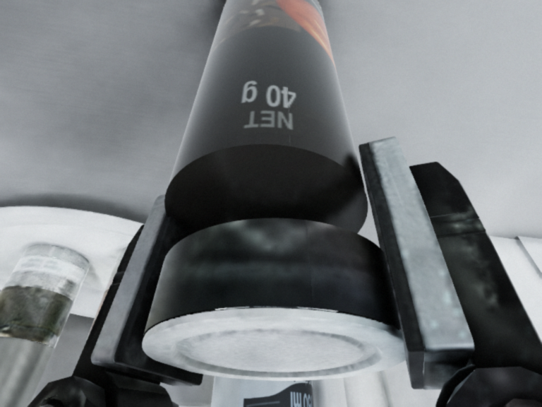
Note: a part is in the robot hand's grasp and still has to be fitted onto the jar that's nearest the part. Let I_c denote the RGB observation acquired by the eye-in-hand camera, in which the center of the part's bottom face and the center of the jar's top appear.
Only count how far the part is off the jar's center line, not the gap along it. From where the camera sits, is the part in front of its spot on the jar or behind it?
behind
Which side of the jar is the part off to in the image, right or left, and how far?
Right, 2.1 mm
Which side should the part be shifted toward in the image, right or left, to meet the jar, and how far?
Left, 2.1 mm
